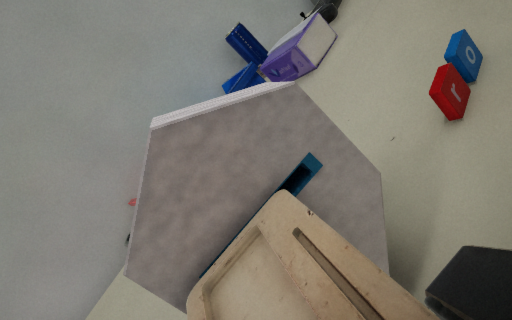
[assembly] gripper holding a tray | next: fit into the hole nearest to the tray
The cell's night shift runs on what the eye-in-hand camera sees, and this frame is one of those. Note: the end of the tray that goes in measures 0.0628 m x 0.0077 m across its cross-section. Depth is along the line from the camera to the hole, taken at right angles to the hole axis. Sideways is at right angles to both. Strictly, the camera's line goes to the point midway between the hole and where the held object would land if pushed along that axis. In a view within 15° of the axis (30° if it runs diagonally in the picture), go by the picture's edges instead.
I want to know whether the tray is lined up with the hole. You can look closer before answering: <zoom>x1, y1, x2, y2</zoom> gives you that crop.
<zoom>100, 90, 330, 320</zoom>
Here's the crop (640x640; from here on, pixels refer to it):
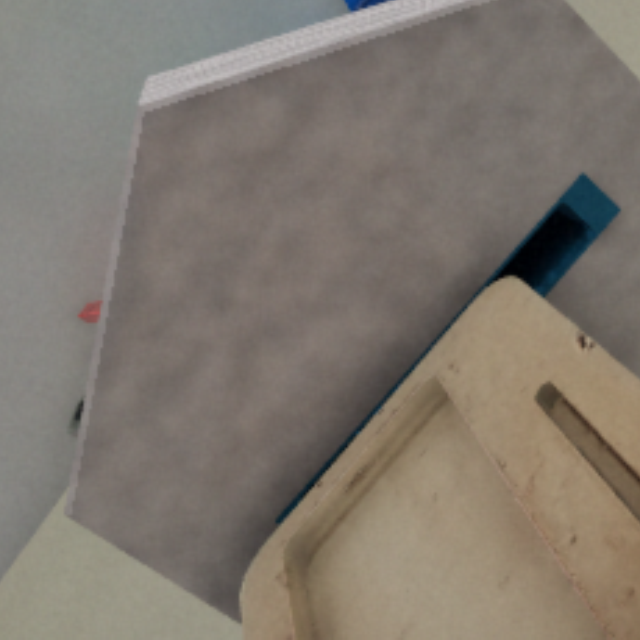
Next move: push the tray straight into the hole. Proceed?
No. Shift the tray 13.9 mm to the right and 2.0 mm toward the viewer. Then push it straight in.
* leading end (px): (388, 432)
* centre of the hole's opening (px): (450, 363)
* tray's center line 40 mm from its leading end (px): (457, 583)
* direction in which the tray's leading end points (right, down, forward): [-0.24, -0.19, 0.95]
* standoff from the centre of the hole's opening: 4.9 mm
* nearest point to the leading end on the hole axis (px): (458, 375)
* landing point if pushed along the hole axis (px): (381, 419)
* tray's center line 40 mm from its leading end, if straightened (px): (461, 587)
